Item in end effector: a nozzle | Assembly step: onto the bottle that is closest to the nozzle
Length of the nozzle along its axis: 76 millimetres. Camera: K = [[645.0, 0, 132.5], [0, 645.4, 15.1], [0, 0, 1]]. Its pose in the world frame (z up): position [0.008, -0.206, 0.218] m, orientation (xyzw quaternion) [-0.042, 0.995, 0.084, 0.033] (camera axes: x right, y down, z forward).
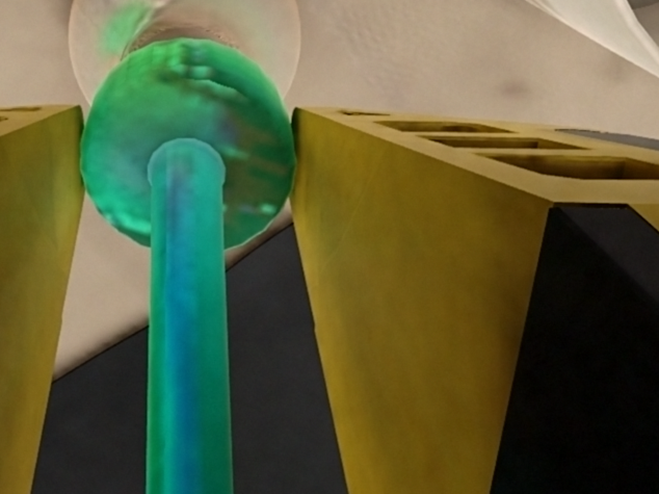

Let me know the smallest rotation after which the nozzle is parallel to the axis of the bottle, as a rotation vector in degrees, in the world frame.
[8, 0, 0]

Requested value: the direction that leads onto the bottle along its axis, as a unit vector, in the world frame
[0.00, 0.00, -1.00]

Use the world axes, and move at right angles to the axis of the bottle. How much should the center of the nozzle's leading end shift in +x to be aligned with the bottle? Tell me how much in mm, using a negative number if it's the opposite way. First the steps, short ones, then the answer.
Move right ≈ -0.3 mm, along [-0.99, -0.12, 0.00]
Move away from the camera ≈ 0.1 mm, along [-0.12, 0.99, 0.00]
x: -0.3 × -0.99 + 0.1 × -0.12 = 0.3 mm
Answer: 0.3

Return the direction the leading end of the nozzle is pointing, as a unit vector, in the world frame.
[-0.01, -0.15, -0.99]

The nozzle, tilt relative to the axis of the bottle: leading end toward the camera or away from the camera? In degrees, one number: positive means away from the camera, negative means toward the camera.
-8

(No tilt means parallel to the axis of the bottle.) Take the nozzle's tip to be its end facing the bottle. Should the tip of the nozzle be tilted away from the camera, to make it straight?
Yes

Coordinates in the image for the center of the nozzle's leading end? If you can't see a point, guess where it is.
(187, 129)

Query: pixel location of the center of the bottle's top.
(184, 87)

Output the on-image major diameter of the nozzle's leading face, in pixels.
199

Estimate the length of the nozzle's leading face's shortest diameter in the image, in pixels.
178

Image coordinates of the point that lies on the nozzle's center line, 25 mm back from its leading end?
(185, 224)

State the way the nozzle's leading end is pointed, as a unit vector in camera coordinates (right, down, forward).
[0.09, -0.30, 0.95]

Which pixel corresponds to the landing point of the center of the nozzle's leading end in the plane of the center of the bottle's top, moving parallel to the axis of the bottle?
(185, 86)

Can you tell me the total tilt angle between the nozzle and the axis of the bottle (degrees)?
8
